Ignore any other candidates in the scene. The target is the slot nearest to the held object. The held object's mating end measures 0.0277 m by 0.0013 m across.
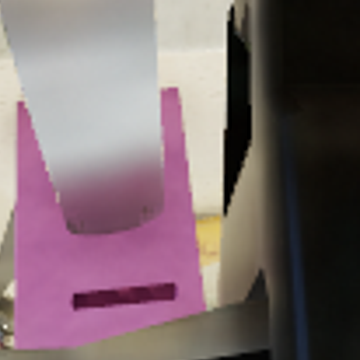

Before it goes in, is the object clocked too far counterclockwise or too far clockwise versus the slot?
counterclockwise
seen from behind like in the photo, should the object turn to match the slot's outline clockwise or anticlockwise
clockwise
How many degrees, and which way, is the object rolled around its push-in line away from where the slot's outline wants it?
6° counterclockwise.
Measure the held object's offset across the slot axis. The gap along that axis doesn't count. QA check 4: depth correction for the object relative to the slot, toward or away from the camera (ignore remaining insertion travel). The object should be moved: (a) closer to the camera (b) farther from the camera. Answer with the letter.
a
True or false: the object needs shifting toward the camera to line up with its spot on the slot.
True
